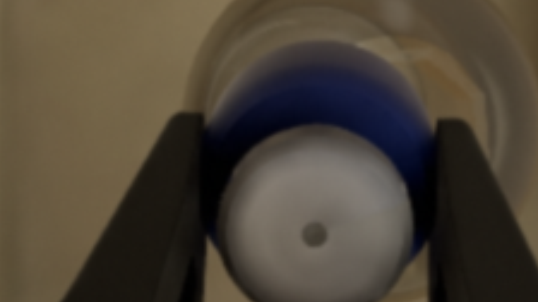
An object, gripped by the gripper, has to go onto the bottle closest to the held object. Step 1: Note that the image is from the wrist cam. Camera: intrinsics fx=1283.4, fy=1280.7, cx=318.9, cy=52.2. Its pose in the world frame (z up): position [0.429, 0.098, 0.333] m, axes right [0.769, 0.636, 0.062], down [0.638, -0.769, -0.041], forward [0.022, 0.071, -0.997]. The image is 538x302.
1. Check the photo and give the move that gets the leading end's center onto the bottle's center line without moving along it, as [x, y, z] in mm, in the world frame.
[6.6, 8.3, 0.0]

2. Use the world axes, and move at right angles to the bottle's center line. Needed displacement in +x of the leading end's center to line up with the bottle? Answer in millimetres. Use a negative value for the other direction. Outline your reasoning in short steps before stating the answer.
Move right ≈ 10.3 mm, along [0.77, 0.64, 0.00]
Move down in the image ≈ -2.2 mm, along [0.64, -0.77, 0.00]
x: 10.3 × 0.77 + -2.2 × 0.64 = 6.5 mm
Answer: 6.5

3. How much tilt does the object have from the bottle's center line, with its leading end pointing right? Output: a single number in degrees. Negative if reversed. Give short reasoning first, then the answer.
Leading end at (320, 152)
30 mm back along its center line: (314, 234)
If it were straight, that would be at (340, 164)
The difference has a component of 25.7 px left
At about 10.79 px/mm, that's 25.7 / 10.79 = 2.4 mm
Its tail end leans asin(2.4 / 30) = 5° that way, so its leading end points right
Answer: 5

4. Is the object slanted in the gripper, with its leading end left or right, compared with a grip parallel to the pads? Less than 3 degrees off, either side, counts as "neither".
neither

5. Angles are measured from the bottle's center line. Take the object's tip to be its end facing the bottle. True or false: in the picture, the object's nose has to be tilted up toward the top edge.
False

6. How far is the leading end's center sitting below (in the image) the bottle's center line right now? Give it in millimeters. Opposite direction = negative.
2.2

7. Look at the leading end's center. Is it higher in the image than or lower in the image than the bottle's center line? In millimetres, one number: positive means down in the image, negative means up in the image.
2.2

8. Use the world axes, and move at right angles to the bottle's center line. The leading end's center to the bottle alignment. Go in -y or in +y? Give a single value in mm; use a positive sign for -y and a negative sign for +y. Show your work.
Move right ≈ 10.3 mm, along [0.77, 0.64, 0.00]
Move down in the image ≈ -2.2 mm, along [0.64, -0.77, 0.00]
y: 10.3 × 0.64 + -2.2 × -0.77 = 8.3 mm
Answer: -8.3

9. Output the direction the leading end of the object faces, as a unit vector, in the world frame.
[-0.08, 0.22, -0.97]
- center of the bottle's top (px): (405, 132)
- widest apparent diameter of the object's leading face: 228 px
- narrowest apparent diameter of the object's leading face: 219 px
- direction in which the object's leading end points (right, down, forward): [0.02, -0.18, 0.98]
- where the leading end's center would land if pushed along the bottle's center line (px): (318, 151)
